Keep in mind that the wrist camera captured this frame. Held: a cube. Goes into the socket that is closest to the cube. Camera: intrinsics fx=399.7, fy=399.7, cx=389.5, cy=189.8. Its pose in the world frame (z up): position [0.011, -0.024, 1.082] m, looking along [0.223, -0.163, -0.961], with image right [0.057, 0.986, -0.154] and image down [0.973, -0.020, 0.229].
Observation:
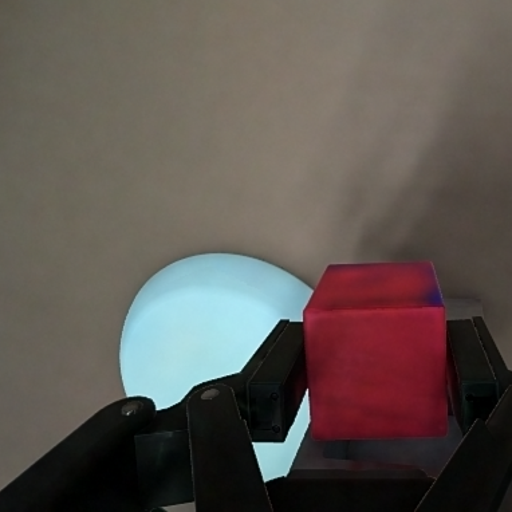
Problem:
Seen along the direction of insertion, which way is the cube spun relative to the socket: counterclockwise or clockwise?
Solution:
It's spun counterclockwise.
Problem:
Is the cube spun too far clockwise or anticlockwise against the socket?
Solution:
anticlockwise
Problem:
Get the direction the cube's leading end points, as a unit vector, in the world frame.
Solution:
[1.00, 0.00, 0.09]
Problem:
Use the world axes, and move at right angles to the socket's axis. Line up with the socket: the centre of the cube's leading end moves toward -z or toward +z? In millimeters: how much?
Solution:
0.7 mm -z
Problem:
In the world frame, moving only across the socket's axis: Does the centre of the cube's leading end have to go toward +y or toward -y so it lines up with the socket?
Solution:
+y
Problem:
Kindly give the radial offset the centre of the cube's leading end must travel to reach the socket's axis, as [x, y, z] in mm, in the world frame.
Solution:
[0.0, 7.8, -0.7]
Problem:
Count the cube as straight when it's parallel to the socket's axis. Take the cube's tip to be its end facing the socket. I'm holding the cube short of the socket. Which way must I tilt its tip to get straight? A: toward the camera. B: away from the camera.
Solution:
B
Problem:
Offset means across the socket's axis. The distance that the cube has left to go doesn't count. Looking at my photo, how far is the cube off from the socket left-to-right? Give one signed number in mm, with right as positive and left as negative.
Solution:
-7.8 mm
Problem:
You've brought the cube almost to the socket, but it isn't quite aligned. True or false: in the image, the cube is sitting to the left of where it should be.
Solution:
True
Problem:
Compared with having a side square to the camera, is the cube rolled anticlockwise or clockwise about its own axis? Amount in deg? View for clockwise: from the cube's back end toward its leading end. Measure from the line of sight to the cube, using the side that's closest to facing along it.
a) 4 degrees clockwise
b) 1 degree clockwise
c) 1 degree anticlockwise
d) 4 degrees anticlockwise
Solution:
a
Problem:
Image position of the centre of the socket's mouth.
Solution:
[401, 406]
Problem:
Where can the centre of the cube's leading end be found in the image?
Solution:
[382, 395]
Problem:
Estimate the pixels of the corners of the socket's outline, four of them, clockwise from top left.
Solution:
[354, 361], [463, 366], [468, 469], [320, 457]
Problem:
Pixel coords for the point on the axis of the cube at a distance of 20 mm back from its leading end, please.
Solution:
[380, 350]
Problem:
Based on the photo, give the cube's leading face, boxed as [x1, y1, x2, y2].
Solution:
[310, 360, 448, 442]
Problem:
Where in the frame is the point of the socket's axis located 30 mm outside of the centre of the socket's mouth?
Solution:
[397, 342]
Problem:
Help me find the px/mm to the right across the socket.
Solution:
2.4
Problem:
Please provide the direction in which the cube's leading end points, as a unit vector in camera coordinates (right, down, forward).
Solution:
[0.04, 0.99, 0.13]
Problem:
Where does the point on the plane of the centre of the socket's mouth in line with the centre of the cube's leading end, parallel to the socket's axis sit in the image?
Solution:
[382, 406]
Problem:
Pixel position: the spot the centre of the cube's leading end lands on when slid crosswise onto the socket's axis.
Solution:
[400, 395]
